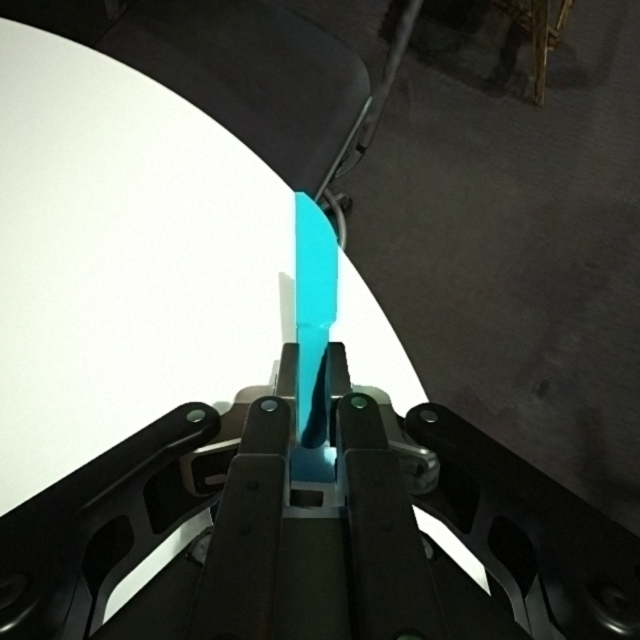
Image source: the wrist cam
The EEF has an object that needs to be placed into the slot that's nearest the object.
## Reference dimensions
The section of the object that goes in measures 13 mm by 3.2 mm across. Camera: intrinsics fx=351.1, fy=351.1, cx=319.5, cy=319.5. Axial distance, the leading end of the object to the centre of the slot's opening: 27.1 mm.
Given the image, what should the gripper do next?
Tilt the object's rear end 4° closer to the camera, pivoting on its leading end. Twist it 11° clockwise, as seen from its rear end. Shift the object 4.1 mm left. Then guide it straight in.
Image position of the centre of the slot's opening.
(302, 497)
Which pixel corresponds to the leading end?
(311, 447)
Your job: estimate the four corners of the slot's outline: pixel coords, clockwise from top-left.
(283, 488), (323, 491), (322, 507), (280, 504)
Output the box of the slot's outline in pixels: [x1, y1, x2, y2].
[280, 488, 323, 507]
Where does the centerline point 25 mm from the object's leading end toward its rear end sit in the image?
(312, 394)
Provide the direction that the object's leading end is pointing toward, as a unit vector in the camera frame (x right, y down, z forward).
[-0.01, 0.97, 0.26]
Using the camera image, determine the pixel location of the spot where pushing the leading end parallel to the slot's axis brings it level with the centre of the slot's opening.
(311, 496)
